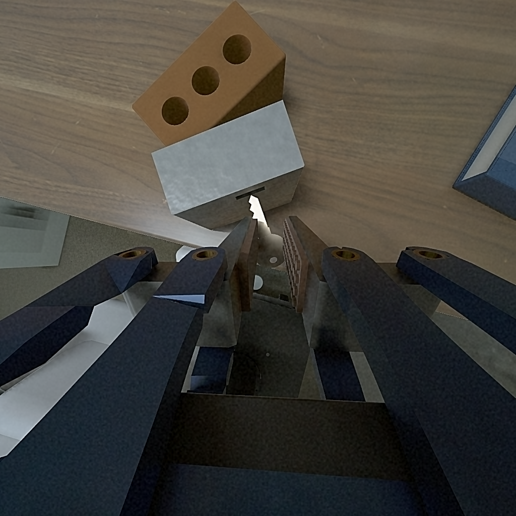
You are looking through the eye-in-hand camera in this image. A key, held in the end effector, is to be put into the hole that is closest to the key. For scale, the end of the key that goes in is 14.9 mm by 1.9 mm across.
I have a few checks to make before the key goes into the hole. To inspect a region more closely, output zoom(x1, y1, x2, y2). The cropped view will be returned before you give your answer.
zoom(200, 150, 330, 280)
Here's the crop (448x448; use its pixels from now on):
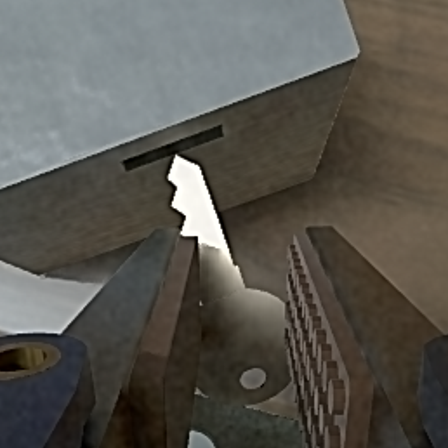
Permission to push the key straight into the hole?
No. Tilt the key's back end 8° toward the viewer, pivoting on its leading end. Then slide it straight in.
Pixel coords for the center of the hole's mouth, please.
(172, 148)
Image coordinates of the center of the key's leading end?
(177, 156)
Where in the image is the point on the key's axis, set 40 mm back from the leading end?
(250, 373)
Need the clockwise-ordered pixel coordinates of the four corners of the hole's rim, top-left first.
(119, 161), (222, 124), (223, 136), (126, 171)
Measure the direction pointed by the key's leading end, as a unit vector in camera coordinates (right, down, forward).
[-0.32, -0.94, -0.13]
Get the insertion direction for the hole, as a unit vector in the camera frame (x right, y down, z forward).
[-0.32, -0.95, 0.01]
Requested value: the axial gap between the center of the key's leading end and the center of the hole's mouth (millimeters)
2 mm
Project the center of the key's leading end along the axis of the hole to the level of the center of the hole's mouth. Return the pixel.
(174, 148)
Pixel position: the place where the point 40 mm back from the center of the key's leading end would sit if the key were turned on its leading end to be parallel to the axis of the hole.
(250, 376)
